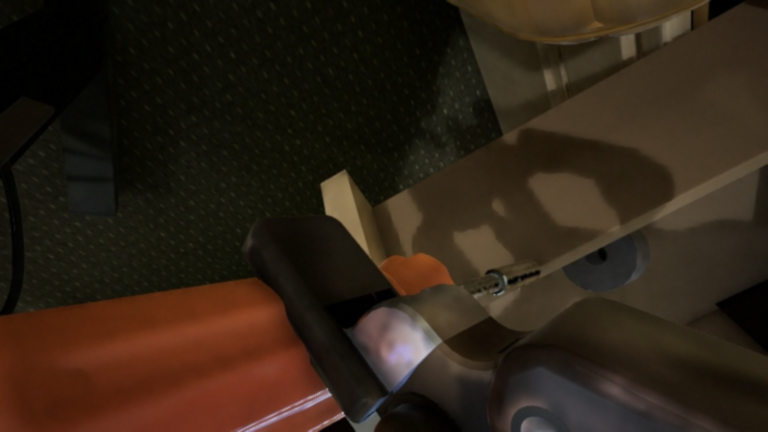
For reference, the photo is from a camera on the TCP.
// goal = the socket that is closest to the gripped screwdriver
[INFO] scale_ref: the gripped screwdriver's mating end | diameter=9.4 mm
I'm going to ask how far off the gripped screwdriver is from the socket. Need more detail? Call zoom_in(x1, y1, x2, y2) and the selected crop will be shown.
zoom_in(480, 170, 640, 330)
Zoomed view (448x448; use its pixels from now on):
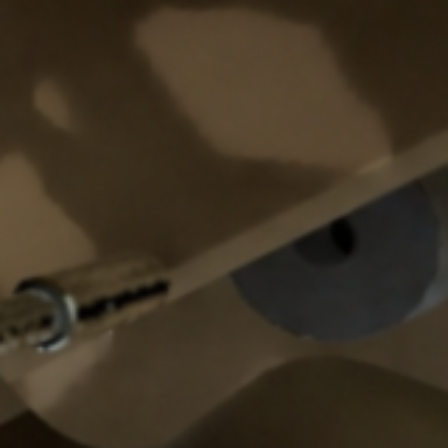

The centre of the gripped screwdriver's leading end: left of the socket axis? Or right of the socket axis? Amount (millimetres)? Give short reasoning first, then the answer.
Leading end at (164, 272), socket at (322, 238)
Gap along the axis ≈ 96.3 mm
Pushed straight in, it lands at (330, 237)
Its miss has a component of 7.1 px right
Scale that way ≈ 4.95 px/mm
Offset = 7.1 / 4.95 = 1.4 mm
=> Right, 1.4 mm

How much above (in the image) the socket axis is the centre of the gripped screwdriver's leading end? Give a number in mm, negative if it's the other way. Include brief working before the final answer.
Leading end at (164, 272), socket at (322, 238)
Gap along the axis ≈ 96.3 mm
Pushed straight in, it lands at (330, 237)
Its miss has a component of 2.2 px up in the image
Scale that way ≈ 4.57 px/mm
Offset = 2.2 / 4.57 = 0.5 mm
=> 0.5

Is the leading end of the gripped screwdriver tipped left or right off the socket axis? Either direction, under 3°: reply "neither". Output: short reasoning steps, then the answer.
Leading end at (164, 272)
50 mm back along its center line: (24, 319)
If it were straight, that would be at (14, 304)
The difference has a component of 9.5 px right
At about 7.36 px/mm, that's 9.5 / 7.36 = 1.3 mm
Its back end leans asin(1.3 / 50) = 1° that way, so its leading end points left
=> neither

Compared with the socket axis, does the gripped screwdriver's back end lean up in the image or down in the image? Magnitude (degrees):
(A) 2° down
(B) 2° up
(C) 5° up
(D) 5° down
A

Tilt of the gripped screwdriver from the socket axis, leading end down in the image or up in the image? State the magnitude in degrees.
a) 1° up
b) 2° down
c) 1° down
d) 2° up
d
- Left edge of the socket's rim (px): (292, 237)
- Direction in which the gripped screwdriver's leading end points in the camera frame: [0.63, -0.02, 0.77]
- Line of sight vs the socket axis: 15°
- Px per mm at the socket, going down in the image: 4.6
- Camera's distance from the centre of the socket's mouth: 29.2 cm
